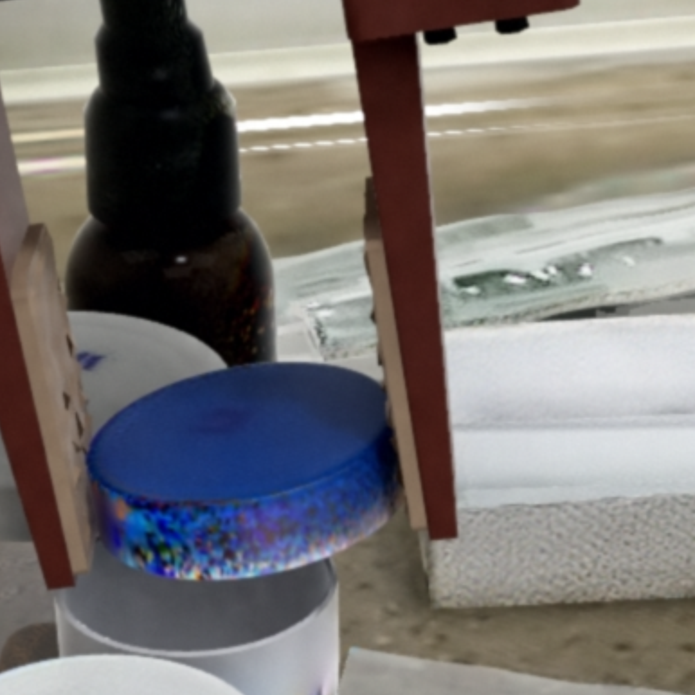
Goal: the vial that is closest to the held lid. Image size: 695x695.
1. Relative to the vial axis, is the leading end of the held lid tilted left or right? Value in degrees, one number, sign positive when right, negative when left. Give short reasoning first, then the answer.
Leading end at (254, 502)
10 mm back along its center line: (240, 432)
If it were straight, that would be at (251, 433)
The difference has a component of 10.2 px left
At about 7.94 px/mm, that's 10.2 / 7.94 = 1.3 mm
Its back end leans asin(1.3 / 10) = 7° that way, so its leading end points right
Answer: 7

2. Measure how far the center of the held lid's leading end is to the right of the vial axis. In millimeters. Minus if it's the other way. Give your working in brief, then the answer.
Leading end at (254, 502), vial at (195, 578)
Gap along the axis ≈ 10.2 mm
Pushed straight on, it lands at (257, 571)
Its miss has a component of 62.0 px right
Scale that way ≈ 7.74 px/mm
Offset = 62.0 / 7.74 = 8.0 mm
Answer: 8.0

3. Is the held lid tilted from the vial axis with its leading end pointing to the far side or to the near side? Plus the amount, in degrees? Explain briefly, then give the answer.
If it were straight, the held lid would be seen about 61° from end-on
It's seen about 63° from end-on
Its back end leans 63 - 61 = 2° to the far side, so its leading end points to the near side
Answer: 2° to the near side

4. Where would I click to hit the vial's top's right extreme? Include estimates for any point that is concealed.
(338, 571)

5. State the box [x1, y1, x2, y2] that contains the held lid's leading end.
[98, 430, 410, 581]

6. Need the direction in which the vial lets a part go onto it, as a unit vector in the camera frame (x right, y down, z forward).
[0.03, 0.86, 0.52]

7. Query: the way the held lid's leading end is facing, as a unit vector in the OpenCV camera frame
[0.16, 0.86, 0.47]

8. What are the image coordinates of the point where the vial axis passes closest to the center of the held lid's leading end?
(191, 509)
